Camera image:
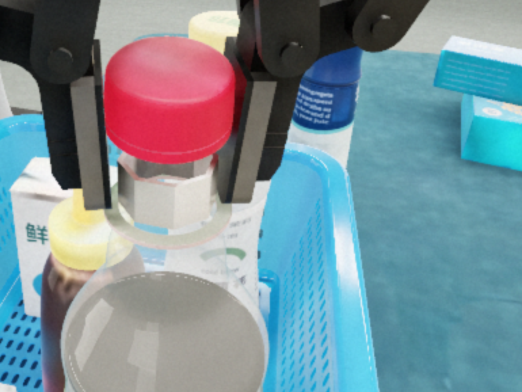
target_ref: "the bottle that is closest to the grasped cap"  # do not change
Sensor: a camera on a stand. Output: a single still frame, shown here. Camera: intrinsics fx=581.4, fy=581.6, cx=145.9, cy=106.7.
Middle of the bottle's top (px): (168, 157)
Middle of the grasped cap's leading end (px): (167, 121)
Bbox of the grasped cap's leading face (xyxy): [103, 84, 231, 164]
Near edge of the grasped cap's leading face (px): (165, 164)
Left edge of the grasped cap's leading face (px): (103, 118)
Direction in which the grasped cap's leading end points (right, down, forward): [-0.02, 0.79, 0.61]
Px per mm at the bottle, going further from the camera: 2.1
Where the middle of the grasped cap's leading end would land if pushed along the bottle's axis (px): (166, 157)

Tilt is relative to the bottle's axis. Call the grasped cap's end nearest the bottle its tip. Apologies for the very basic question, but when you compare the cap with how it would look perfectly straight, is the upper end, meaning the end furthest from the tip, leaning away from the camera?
No

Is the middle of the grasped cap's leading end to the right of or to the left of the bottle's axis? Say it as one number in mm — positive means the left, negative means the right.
1

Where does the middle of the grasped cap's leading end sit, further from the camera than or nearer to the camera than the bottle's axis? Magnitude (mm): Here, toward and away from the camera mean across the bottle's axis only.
0 mm

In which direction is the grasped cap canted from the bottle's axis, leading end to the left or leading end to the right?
Left

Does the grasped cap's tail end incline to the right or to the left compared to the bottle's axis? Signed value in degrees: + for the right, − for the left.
2

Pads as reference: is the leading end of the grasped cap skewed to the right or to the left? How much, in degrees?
0°
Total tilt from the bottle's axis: 11°
